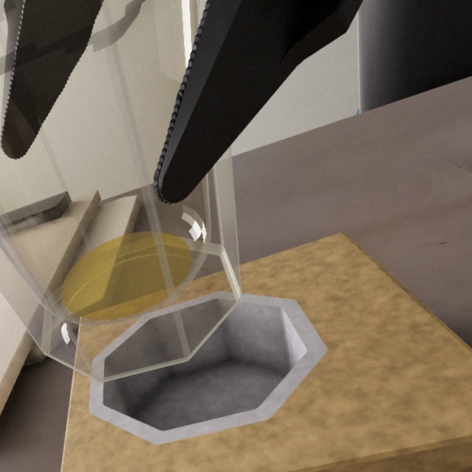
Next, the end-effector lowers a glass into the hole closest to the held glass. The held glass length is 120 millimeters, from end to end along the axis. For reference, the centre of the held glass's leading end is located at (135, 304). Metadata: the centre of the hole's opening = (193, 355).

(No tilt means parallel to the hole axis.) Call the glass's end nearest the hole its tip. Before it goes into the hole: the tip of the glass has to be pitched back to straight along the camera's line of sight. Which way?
Toward the lens
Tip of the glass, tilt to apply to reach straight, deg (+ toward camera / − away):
11°
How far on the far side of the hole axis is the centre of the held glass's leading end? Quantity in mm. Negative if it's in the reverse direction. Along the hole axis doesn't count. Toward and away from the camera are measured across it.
+2.1
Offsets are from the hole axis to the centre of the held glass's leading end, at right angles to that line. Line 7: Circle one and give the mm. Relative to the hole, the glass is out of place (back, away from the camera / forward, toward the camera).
Back, away from the camera, 2.1 mm
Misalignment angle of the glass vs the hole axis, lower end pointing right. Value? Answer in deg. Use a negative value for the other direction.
-1
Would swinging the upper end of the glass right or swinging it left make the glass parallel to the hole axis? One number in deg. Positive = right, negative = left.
-1
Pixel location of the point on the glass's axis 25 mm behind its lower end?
(110, 235)
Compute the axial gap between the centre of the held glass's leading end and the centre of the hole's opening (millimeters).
23.7 mm
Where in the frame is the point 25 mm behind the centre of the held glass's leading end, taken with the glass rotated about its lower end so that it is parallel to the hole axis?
(107, 228)
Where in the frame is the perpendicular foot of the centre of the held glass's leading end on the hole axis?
(175, 293)
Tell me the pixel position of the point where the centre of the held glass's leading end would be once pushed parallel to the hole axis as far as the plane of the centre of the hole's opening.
(156, 363)
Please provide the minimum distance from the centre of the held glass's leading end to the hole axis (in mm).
12.6 mm
